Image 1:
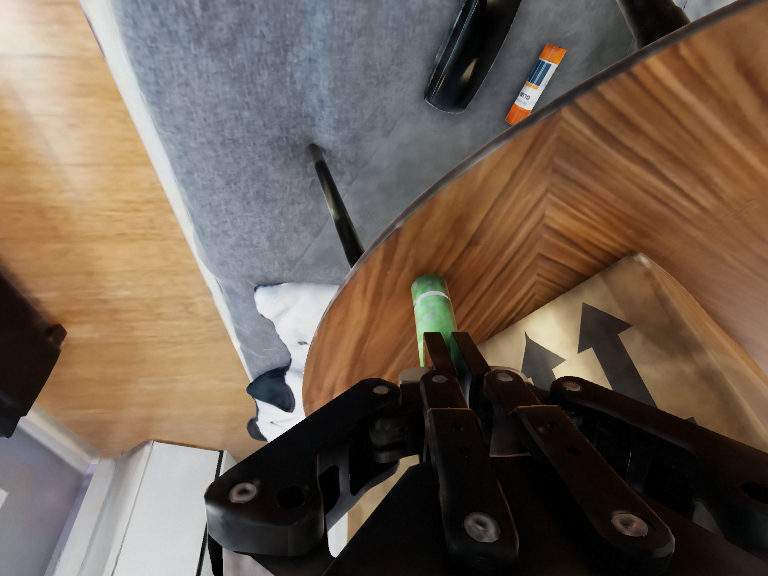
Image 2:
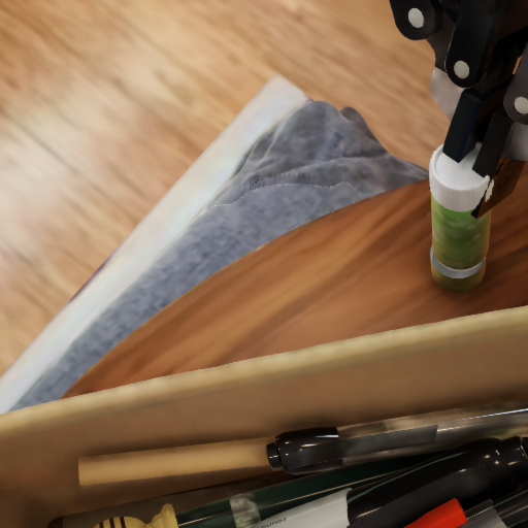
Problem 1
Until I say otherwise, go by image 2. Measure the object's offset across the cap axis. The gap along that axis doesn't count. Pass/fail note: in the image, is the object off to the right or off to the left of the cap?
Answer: Off to the right
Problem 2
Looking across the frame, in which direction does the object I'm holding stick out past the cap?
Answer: To the right.
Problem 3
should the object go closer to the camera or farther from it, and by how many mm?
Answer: closer to the camera, 1.4 mm
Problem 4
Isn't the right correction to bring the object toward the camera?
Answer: Yes
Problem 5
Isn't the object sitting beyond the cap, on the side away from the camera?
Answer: Yes
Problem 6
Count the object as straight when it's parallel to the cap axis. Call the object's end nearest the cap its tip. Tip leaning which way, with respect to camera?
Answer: Toward the camera.
